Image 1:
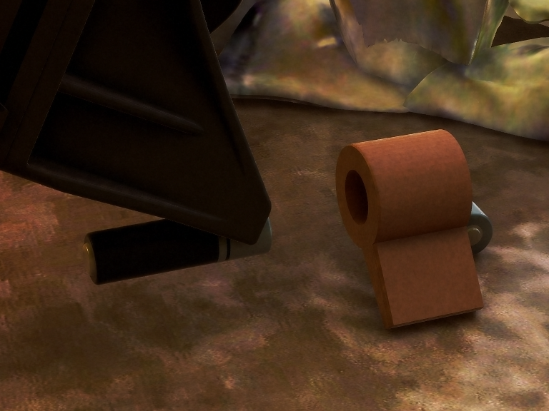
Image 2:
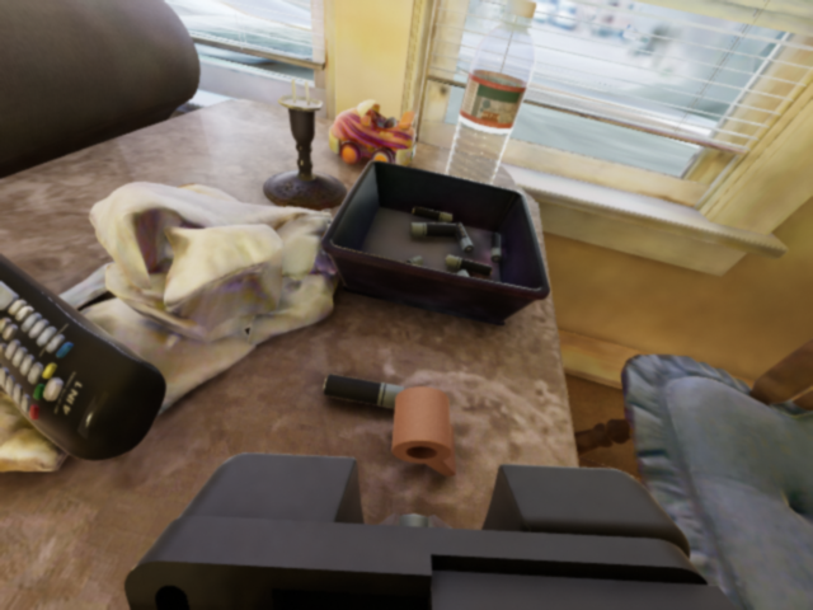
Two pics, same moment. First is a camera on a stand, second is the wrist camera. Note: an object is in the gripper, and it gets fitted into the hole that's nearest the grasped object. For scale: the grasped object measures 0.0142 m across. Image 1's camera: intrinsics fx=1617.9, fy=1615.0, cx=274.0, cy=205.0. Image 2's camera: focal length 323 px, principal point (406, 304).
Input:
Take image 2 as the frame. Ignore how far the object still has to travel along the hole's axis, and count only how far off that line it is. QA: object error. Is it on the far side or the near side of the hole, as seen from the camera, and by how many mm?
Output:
Far side, 4.7 mm

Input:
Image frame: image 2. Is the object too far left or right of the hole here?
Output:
left
